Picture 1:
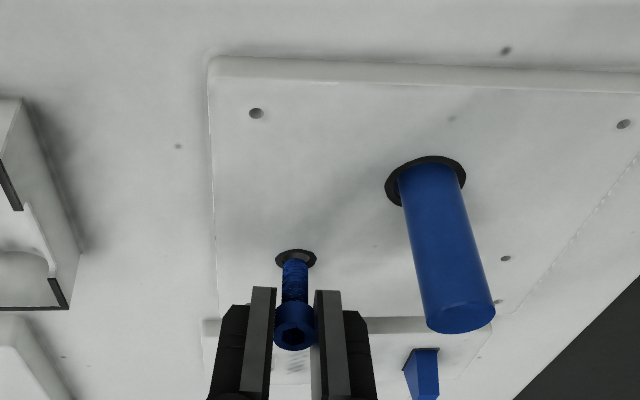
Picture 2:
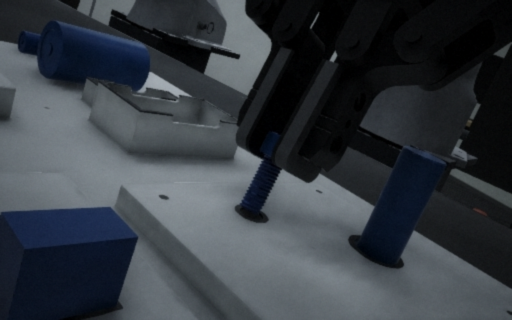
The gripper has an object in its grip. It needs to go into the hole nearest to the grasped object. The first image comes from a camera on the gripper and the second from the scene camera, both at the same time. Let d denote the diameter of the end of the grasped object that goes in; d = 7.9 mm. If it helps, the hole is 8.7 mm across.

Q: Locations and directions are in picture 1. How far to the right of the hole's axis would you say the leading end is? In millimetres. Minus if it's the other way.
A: -0.4
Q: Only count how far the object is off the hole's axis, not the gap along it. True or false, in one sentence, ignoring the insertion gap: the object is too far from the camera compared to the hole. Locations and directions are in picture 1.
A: True, it is too far from the camera.
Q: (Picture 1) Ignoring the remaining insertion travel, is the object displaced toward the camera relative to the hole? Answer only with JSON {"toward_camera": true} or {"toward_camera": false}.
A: {"toward_camera": false}
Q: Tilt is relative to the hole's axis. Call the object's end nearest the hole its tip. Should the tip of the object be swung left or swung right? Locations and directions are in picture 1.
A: It should be swung left.
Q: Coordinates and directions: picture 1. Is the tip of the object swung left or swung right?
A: It's swung right.
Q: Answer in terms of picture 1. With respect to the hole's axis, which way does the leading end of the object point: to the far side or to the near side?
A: Far side
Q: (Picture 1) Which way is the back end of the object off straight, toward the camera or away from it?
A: Toward the camera, by 15°.
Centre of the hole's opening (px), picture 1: (296, 260)
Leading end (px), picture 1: (295, 267)
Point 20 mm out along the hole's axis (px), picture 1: (299, 318)
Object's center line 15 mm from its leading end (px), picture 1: (294, 302)
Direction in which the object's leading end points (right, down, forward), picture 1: [-0.02, -0.59, 0.80]
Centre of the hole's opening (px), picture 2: (251, 213)
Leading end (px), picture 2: (249, 209)
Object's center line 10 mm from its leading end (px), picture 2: (262, 184)
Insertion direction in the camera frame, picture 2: [-0.34, 0.90, 0.27]
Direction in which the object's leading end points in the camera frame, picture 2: [-0.45, 0.89, 0.02]
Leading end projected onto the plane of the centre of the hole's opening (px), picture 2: (247, 213)
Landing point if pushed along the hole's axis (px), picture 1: (295, 263)
